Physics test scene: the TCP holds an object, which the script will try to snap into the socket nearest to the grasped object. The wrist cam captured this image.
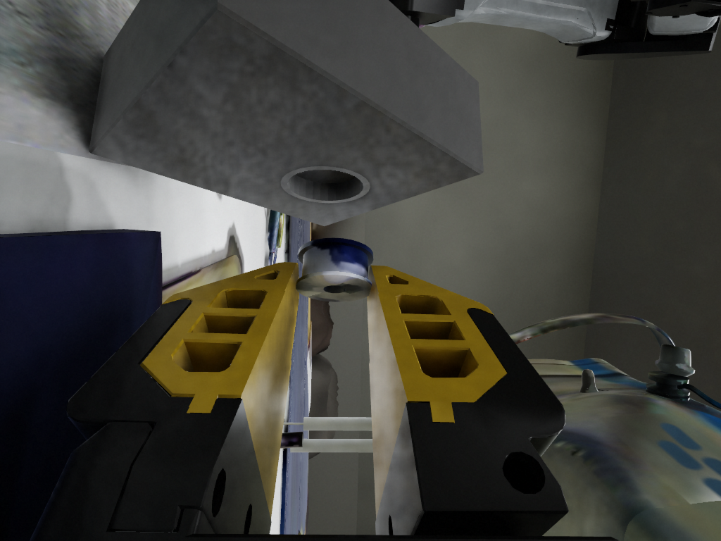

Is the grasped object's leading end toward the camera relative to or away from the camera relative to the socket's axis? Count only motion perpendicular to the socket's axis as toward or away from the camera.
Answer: toward

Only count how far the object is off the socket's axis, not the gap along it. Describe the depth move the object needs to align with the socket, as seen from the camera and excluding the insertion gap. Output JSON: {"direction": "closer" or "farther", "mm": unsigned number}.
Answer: {"direction": "farther", "mm": 4.7}

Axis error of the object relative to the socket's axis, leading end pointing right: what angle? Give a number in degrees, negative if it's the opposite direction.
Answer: 1.1

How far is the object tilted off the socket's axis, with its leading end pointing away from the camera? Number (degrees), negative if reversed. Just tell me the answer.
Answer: 9.9
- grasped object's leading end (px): [336, 254]
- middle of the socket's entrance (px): [325, 186]
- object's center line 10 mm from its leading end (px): [334, 286]
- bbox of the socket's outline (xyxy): [287, 169, 363, 200]
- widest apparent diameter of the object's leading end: 75 px
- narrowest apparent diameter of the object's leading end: 32 px
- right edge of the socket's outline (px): [363, 187]
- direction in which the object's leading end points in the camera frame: [0.01, -0.92, 0.39]
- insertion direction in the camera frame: [0.01, -0.97, 0.22]
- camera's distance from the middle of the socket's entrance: 14.1 cm
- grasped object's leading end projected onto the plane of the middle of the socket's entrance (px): [337, 180]
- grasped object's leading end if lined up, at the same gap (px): [323, 258]
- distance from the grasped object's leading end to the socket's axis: 6.0 mm
